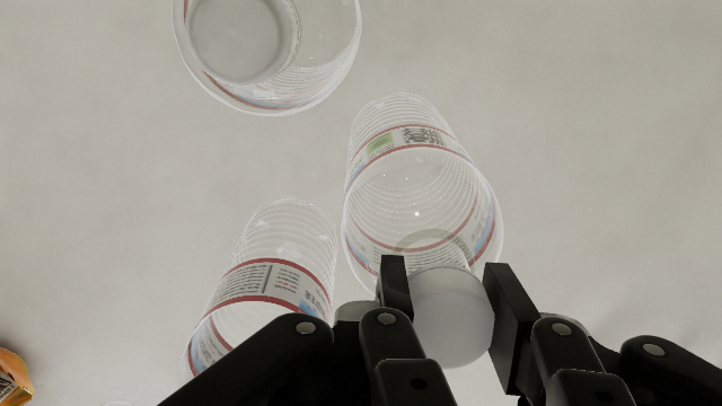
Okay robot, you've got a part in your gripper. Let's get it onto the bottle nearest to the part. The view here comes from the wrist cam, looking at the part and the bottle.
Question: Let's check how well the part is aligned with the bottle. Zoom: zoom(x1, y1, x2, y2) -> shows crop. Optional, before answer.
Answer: zoom(320, 190, 500, 370)
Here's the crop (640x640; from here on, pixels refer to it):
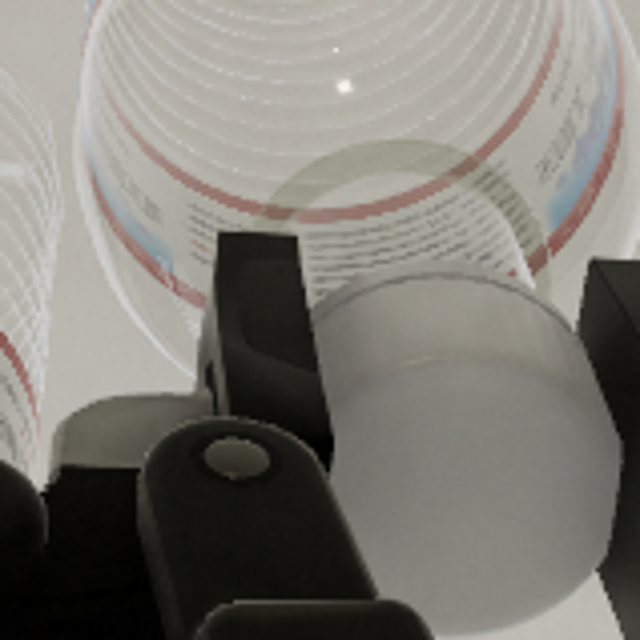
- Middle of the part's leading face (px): [428, 407]
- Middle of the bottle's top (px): [395, 287]
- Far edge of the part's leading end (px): [464, 541]
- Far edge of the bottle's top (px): [429, 418]
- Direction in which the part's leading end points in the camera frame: [-0.01, -0.34, 0.94]
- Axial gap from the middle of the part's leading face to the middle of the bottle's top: 19 mm
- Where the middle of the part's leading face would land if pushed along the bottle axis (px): [400, 303]
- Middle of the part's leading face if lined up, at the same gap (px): [422, 390]
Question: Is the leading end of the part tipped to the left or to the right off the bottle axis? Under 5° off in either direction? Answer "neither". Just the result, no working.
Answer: neither
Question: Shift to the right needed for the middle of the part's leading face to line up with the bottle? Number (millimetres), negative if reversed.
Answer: 0
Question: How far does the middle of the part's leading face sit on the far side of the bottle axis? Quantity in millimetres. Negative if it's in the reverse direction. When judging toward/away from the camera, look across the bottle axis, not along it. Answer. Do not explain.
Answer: 2
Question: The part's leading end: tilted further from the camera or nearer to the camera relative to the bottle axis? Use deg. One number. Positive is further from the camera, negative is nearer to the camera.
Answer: 0.8
